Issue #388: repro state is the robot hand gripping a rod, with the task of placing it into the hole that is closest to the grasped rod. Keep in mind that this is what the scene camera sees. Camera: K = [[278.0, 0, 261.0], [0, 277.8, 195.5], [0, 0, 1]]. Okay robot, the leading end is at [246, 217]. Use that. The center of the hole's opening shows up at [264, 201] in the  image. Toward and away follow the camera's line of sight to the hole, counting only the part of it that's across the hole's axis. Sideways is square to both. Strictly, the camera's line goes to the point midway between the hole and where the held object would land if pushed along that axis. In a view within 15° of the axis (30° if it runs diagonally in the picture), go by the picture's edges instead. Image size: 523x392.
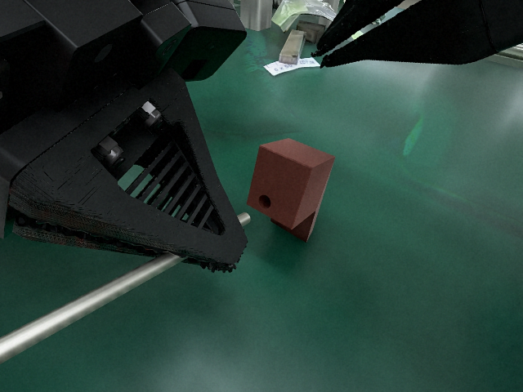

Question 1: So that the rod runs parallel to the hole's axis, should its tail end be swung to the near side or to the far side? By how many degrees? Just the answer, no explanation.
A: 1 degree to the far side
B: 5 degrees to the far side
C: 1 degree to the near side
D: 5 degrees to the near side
D
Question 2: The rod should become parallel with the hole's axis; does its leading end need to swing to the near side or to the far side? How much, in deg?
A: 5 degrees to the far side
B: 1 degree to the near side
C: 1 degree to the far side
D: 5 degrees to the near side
A
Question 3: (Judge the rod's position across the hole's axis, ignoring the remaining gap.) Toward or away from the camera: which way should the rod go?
Away from the camera
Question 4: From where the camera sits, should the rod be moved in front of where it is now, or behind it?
behind
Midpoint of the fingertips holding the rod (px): [236, 255]
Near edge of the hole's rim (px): [269, 198]
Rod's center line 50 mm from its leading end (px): [159, 264]
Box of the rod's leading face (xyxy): [242, 211, 251, 222]
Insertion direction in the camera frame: [0.55, -0.28, 0.79]
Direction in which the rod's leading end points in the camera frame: [0.61, -0.30, 0.73]
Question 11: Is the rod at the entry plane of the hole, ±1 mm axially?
No
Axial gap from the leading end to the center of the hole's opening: 29 mm
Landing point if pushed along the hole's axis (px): [275, 200]
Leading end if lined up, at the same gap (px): [234, 218]
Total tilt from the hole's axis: 5 degrees
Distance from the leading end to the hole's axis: 8 mm
